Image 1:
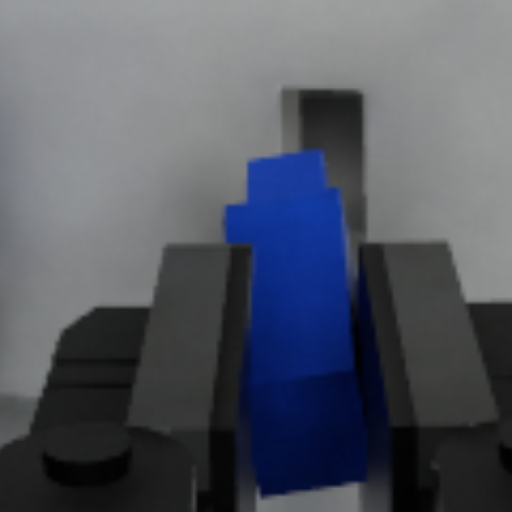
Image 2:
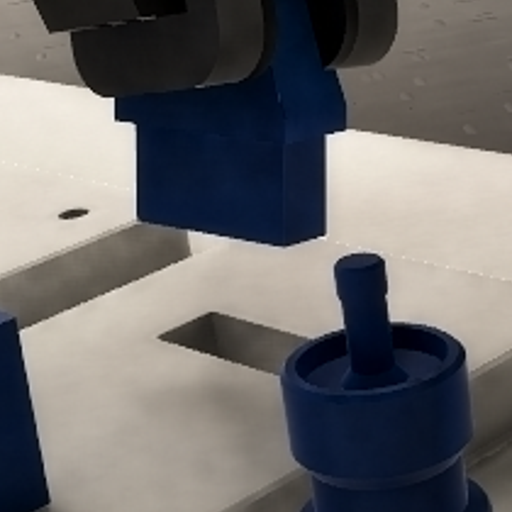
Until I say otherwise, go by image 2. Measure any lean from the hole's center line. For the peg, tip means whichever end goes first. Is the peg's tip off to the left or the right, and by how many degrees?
The left, 8°
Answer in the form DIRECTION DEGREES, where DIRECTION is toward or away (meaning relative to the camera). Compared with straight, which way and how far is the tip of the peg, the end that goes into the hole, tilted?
toward 6
